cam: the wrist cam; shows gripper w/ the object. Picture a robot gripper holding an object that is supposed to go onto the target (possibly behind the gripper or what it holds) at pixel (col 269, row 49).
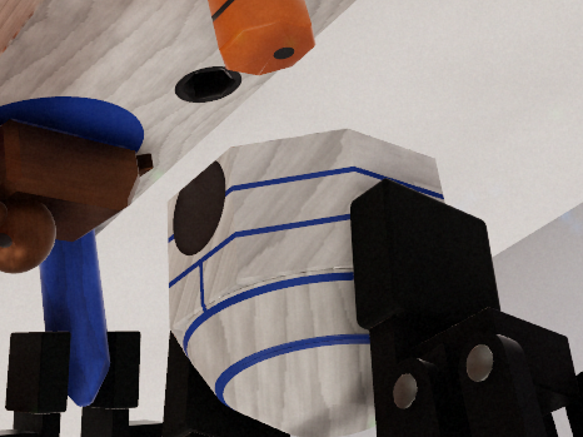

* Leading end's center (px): (307, 205)
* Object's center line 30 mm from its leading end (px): (332, 415)
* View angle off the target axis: 59°
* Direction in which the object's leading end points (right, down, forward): [-0.10, -0.77, 0.63]

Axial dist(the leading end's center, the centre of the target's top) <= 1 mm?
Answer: No
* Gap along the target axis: 25.9 mm
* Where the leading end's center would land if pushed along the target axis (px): (269, 57)
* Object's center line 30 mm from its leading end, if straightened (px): (361, 416)

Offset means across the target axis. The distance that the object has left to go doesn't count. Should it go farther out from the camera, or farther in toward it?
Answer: Farther in toward the camera, 2.2 mm.

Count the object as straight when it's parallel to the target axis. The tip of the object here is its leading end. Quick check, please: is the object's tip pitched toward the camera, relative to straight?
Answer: No

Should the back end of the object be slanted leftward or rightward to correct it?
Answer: It should be slanted rightward.

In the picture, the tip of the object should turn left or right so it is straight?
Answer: left
